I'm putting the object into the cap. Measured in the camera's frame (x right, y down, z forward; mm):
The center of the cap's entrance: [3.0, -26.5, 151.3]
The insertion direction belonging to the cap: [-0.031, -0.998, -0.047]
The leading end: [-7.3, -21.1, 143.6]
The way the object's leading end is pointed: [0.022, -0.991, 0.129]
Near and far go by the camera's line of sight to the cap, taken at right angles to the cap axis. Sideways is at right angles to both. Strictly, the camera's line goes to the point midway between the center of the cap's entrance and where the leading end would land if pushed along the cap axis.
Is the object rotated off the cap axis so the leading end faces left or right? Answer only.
Right
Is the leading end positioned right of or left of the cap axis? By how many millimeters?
Left, 11 mm
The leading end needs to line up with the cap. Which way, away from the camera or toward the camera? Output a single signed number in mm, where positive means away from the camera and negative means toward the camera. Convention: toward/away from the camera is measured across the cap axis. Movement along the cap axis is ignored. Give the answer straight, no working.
8
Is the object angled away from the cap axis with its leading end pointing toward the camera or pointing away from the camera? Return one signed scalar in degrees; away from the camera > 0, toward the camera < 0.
10
